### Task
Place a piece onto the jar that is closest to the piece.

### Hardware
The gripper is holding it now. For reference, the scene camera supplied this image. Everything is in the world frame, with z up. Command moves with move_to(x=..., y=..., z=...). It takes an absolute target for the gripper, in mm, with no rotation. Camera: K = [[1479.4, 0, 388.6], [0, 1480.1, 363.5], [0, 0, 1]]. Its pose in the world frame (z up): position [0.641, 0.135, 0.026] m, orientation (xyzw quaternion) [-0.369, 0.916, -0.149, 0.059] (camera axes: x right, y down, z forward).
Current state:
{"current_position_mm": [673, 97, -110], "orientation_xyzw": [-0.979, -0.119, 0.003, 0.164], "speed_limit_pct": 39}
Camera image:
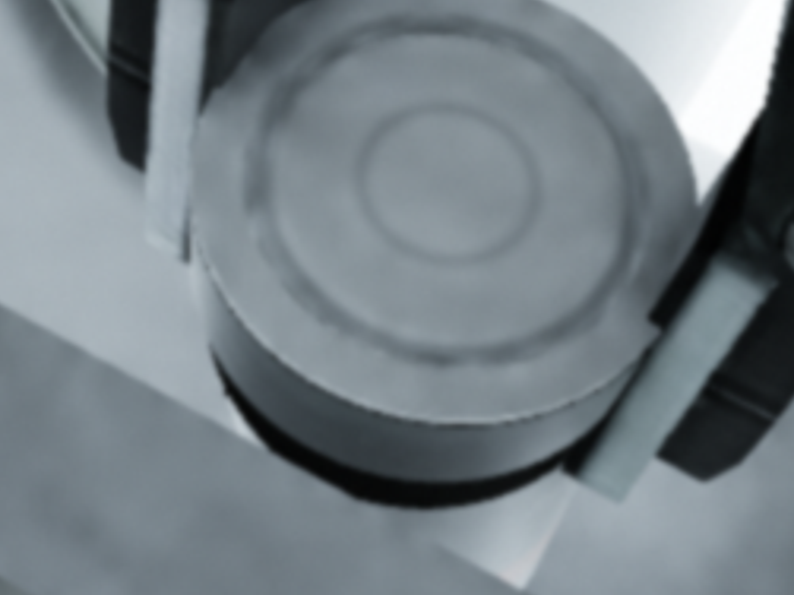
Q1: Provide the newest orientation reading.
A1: [-0.979, -0.119, 0.003, 0.164]
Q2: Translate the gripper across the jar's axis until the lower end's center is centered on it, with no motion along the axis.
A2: move_to(x=673, y=97, z=-110)
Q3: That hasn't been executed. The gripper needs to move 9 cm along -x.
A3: move_to(x=583, y=97, z=-110)
